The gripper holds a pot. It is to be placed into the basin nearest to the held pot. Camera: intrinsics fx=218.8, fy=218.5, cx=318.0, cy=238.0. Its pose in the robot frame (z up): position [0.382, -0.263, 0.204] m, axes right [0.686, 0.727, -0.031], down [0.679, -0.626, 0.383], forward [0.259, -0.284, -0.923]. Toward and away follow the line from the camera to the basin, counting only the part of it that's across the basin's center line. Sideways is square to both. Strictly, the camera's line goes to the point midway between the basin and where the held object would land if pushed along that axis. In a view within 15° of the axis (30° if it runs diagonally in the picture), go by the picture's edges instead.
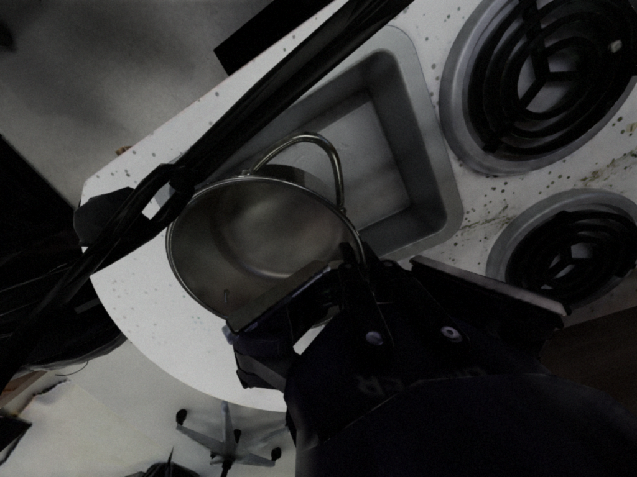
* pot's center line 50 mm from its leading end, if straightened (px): (270, 252)
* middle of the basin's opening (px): (308, 207)
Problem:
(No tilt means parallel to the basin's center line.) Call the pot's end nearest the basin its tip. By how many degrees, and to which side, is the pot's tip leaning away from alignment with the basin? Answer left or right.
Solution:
4 degrees, left
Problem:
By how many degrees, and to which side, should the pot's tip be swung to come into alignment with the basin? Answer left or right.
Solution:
4 degrees, right
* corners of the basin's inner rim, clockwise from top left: (160, 188), (391, 40), (452, 226), (257, 310)
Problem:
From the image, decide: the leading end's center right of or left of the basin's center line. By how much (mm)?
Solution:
left, 14 mm
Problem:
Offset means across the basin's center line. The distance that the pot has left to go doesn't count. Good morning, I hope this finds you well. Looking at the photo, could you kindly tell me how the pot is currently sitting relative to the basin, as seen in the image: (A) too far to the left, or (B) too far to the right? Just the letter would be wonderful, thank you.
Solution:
A
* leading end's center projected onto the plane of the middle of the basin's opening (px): (286, 222)
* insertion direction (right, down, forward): [0.03, -0.38, 0.92]
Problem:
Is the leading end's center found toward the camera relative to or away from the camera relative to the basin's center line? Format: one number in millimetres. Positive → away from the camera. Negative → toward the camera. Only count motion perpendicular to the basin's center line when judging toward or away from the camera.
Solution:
22
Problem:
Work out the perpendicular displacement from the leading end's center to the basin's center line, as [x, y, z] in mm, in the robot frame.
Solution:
[4.4, 25.9, 0.0]
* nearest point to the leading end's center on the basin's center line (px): (306, 212)
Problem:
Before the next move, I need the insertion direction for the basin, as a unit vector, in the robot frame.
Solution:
[0.00, 0.00, -1.00]
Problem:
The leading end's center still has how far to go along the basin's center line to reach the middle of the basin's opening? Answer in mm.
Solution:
Can't tell exactly from this far: roughly 1 to 23 mm. A closer look would settle it.
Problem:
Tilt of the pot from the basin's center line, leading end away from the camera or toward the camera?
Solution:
toward
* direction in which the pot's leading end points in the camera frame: [0.02, -0.54, 0.84]
